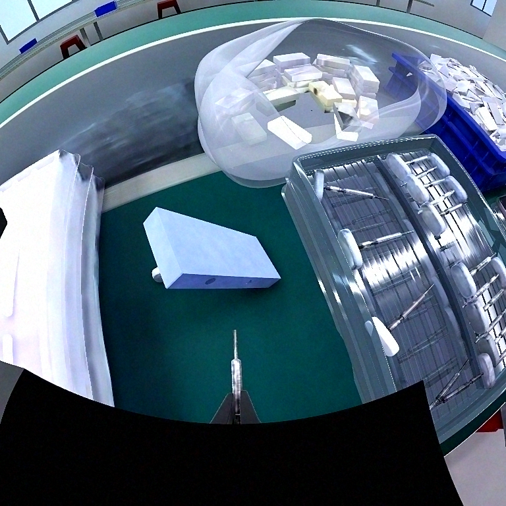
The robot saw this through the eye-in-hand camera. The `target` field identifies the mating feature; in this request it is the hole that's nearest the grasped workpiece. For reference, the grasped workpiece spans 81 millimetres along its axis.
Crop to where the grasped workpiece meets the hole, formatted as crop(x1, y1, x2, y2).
crop(180, 270, 310, 400)
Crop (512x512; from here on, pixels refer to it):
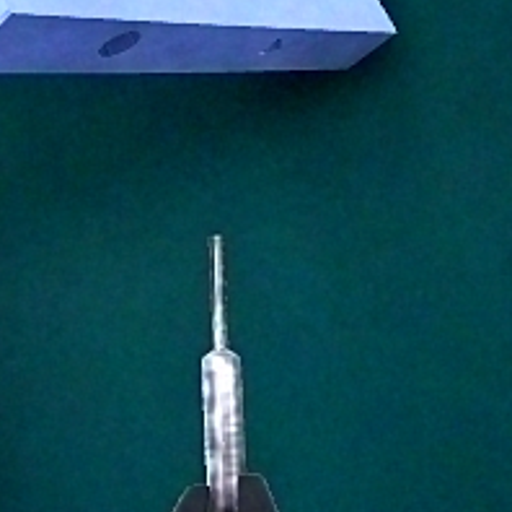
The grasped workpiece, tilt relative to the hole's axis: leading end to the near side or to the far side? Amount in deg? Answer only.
2 degrees to the far side
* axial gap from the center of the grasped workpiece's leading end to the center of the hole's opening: 34.8 mm
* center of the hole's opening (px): x=120, y=44
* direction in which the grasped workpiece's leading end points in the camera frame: [-0.06, -0.89, 0.46]
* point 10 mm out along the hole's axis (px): x=145, y=96
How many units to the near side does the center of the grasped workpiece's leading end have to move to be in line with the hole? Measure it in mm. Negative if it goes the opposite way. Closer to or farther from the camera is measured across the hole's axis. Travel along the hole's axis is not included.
0.2
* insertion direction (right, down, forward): [-0.47, -0.80, 0.38]
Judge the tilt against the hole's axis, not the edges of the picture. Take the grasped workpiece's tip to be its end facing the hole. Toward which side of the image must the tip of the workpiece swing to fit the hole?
Left
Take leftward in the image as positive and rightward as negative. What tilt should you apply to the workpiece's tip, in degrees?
25°
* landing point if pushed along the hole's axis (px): x=121, y=43
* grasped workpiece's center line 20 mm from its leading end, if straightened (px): x=276, y=349
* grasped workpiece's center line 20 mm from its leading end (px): x=221, y=364
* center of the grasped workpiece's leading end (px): x=216, y=234
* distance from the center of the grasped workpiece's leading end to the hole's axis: 0.2 mm
